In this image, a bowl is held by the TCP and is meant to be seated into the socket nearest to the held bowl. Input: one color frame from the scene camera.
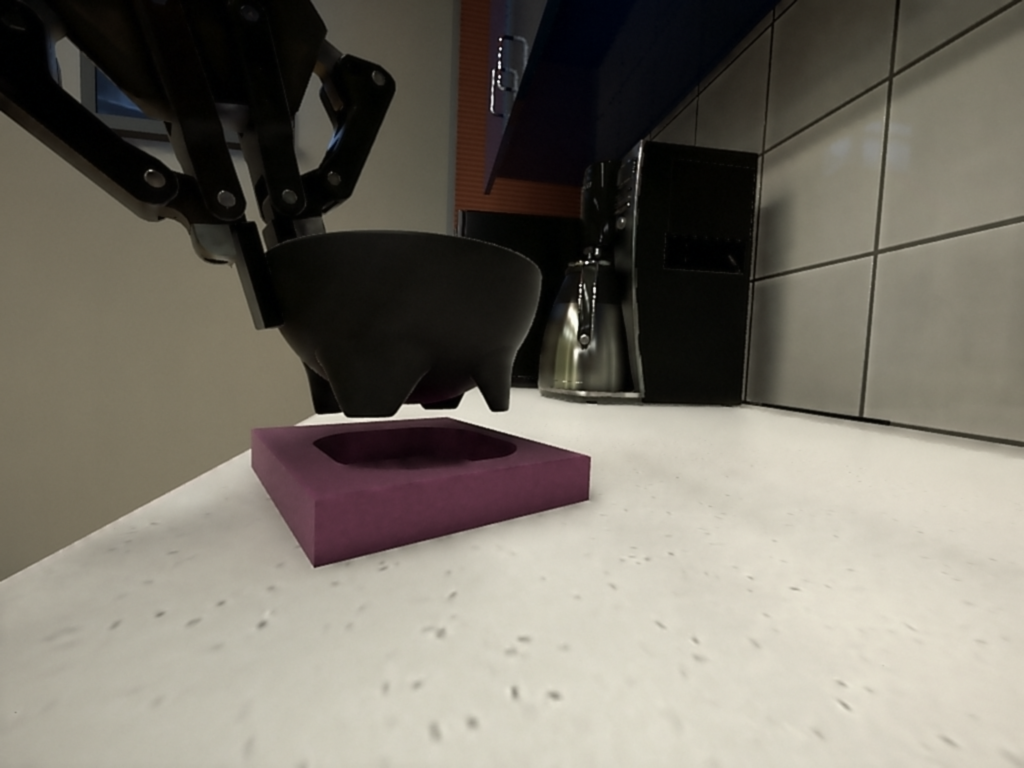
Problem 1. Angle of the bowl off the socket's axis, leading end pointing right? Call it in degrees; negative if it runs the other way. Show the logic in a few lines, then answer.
Leading end at (412, 412)
50 mm back along its center line: (410, 305)
If it were straight, that would be at (414, 303)
The difference has a component of 4.2 px left
At about 2.24 px/mm, that's 4.2 / 2.24 = 1.9 mm
Its upper end leans asin(1.9 / 50) = 2° that way, so its leading end points right
Answer: 2
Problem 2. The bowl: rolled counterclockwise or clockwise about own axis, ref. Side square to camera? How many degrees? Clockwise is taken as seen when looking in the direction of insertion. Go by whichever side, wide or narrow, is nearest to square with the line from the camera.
counterclockwise, 23°
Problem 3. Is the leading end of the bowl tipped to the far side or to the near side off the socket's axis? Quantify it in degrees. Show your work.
If it were straight, the bowl would be seen about 82° from end-on
It's seen about 88° from end-on
Its upper end leans 88 - 82 = 6° to the far side, so its leading end points to the near side
Answer: near side, 6°
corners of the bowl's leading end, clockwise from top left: (309, 414), (446, 408), (523, 411), (354, 419)
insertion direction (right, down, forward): [-0.04, 1.00, 0.07]
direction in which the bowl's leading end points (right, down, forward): [0.02, 1.00, -0.02]
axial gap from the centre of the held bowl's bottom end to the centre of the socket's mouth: 14.7 mm
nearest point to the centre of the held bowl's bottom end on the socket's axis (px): (418, 412)
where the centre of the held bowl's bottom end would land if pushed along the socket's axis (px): (411, 444)
